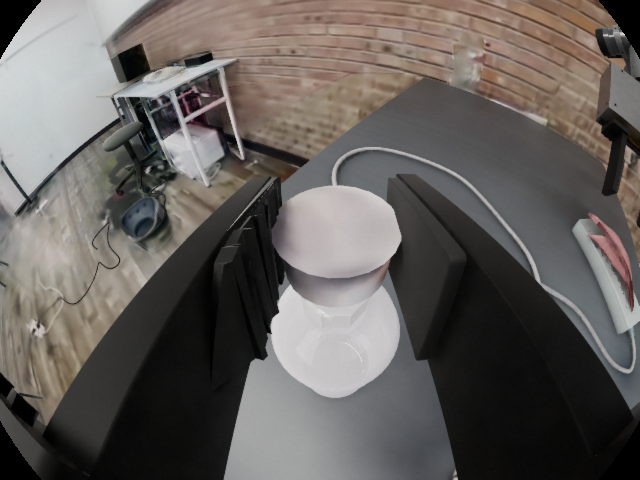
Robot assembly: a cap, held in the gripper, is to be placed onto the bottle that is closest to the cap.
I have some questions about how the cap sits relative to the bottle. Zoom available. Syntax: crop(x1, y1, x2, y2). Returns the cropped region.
crop(220, 170, 400, 350)
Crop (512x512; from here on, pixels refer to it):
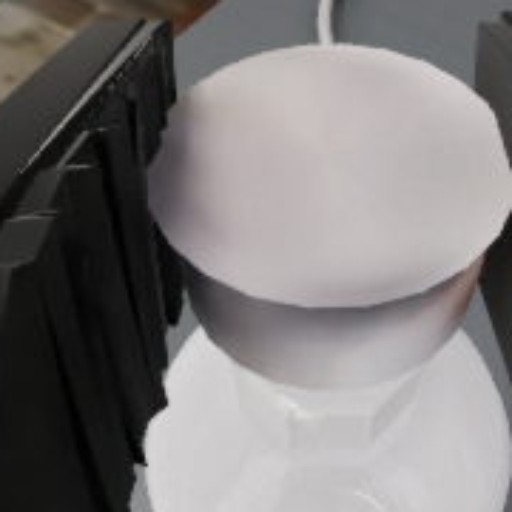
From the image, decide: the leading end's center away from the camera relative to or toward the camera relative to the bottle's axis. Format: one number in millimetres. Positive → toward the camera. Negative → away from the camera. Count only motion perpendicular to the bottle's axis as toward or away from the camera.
0.1
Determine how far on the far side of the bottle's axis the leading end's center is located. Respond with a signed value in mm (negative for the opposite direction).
-0.1
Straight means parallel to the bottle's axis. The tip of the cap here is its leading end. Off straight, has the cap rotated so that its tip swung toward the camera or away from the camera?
Toward the camera
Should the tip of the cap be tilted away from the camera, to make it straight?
Yes
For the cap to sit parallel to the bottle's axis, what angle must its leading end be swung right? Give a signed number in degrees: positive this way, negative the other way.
1
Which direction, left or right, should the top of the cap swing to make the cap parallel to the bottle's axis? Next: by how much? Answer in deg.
left, 1°
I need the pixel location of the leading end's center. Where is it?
(330, 262)
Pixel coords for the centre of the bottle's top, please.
(327, 324)
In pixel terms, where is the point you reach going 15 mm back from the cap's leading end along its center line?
(330, 163)
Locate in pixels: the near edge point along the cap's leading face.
(331, 392)
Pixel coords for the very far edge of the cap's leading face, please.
(328, 161)
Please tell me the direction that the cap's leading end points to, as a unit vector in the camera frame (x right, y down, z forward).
[0.04, 0.68, 0.73]
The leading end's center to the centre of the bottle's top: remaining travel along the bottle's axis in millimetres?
15.0 mm
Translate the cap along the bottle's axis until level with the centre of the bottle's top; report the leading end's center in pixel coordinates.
(330, 325)
